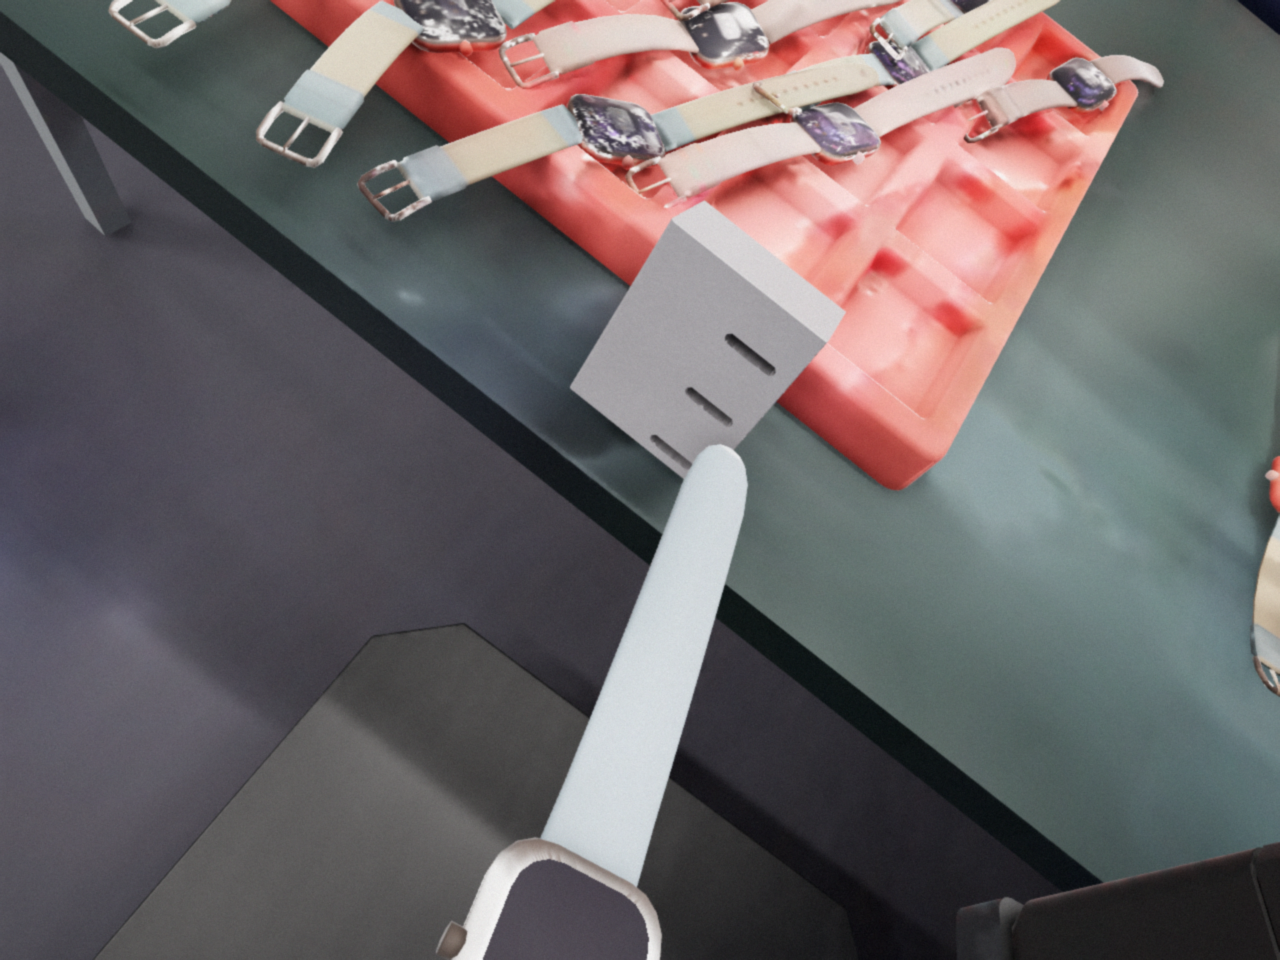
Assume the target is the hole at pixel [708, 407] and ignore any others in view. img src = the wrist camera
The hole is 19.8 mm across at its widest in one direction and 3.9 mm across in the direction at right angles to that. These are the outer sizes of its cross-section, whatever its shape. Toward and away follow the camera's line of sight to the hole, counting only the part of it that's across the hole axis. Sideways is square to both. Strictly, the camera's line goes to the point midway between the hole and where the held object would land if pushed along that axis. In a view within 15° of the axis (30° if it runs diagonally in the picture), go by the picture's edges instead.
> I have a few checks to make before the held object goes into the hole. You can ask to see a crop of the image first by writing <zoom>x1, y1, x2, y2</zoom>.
<zoom>640, 360, 860, 580</zoom>
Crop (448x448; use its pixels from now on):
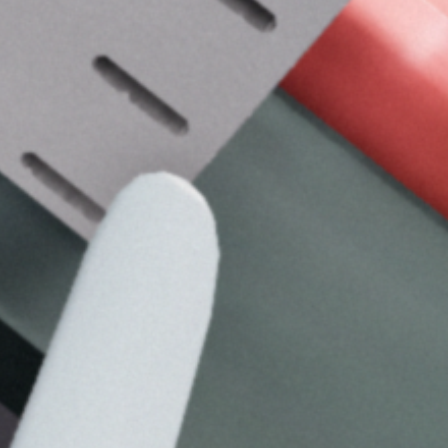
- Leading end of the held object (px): (180, 184)
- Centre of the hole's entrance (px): (140, 96)
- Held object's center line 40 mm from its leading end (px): (124, 358)
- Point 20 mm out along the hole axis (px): (98, 147)
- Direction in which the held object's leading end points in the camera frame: [0.28, -0.62, 0.73]
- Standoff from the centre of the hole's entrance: 16.7 mm
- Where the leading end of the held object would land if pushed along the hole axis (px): (211, 139)
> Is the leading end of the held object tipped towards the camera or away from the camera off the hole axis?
Towards
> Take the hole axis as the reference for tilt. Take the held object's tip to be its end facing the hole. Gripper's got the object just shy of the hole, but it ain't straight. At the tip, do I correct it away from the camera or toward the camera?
Away
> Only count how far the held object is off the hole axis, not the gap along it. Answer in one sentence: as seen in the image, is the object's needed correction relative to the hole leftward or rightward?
Its needed correction is leftward.
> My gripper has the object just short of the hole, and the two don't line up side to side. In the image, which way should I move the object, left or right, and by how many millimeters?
Left, 13.7 mm
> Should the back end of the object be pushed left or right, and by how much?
Left, 10.4°
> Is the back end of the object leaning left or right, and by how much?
Right, 10.4°
